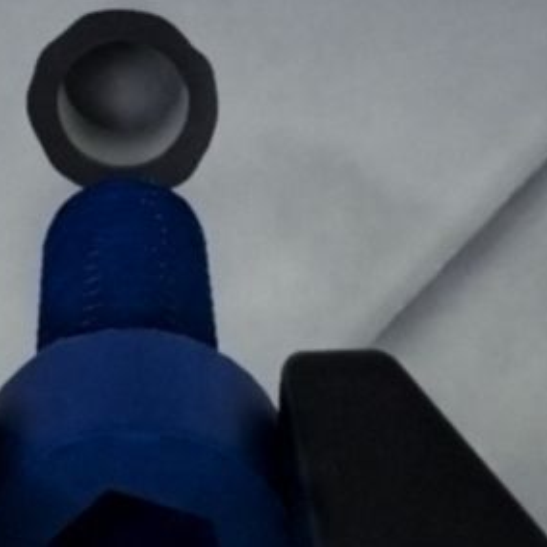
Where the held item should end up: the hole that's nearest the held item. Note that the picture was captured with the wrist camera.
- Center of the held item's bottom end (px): (124, 246)
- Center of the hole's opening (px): (123, 106)
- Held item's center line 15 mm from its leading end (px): (129, 396)
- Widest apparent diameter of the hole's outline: 132 px
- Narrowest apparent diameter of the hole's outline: 127 px
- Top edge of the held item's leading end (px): (123, 171)
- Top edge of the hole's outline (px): (122, 40)
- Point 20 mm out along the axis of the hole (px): (123, 193)
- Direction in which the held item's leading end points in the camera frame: [-0.05, -0.48, 0.88]

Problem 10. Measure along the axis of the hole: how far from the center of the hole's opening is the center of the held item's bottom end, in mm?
Hard to tell from nearly end-on: roughly 28 to 40 mm. A look from the side would help.
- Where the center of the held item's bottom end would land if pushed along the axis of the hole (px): (123, 105)

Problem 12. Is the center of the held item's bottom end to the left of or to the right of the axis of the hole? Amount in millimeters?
0 mm

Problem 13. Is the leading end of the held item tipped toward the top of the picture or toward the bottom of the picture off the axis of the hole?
Up

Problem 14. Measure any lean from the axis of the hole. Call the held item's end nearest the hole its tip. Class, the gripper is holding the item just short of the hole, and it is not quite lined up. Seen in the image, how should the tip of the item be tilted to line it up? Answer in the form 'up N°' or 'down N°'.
down 7°

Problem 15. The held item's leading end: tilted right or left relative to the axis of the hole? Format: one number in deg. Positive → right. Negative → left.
-1

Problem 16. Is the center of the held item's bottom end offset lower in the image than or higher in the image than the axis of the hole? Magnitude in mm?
0 mm
